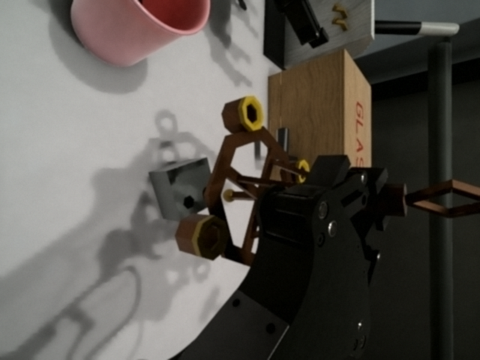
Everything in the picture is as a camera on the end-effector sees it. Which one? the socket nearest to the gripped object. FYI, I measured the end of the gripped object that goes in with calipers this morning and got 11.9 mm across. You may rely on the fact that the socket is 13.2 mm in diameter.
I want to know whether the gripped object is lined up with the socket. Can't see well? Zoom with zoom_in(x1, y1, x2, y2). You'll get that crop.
zoom_in(170, 150, 270, 250)
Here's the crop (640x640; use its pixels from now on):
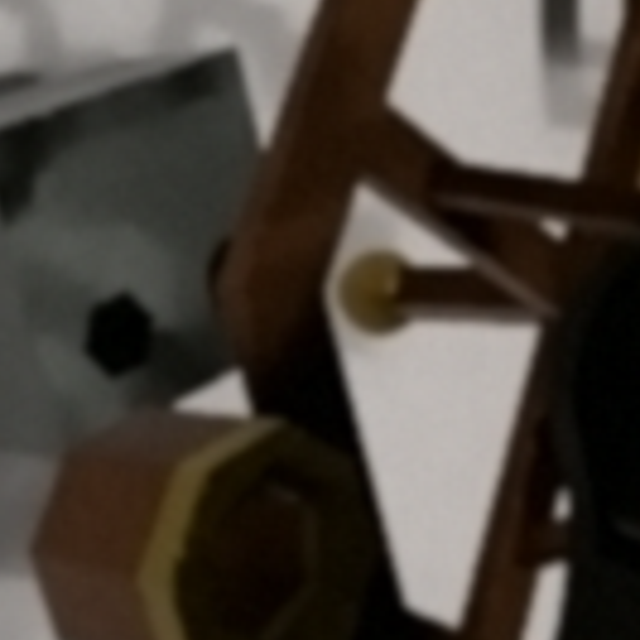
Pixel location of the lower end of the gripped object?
(349, 291)
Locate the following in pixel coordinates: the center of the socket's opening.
(240, 275)
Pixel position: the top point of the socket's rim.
(242, 232)
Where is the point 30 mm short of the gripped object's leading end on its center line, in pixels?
(520, 296)
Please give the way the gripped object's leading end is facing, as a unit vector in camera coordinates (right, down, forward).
[-0.76, 0.03, 0.65]
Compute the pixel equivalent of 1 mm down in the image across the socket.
6.5
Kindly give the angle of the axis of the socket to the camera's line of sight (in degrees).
40.9°
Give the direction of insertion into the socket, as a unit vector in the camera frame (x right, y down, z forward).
[-0.75, 0.01, 0.66]
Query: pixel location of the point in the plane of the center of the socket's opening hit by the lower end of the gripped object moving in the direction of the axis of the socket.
(223, 284)
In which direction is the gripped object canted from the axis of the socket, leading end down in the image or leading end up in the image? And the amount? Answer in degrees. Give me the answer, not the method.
down, 1.2°
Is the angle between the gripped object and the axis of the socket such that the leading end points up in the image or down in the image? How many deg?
down, 1.2°
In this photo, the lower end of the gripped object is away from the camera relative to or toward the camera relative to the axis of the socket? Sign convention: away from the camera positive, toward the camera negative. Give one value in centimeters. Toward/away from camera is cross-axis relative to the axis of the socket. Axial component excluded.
-0.3
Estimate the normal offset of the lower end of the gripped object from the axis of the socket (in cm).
0.4 cm
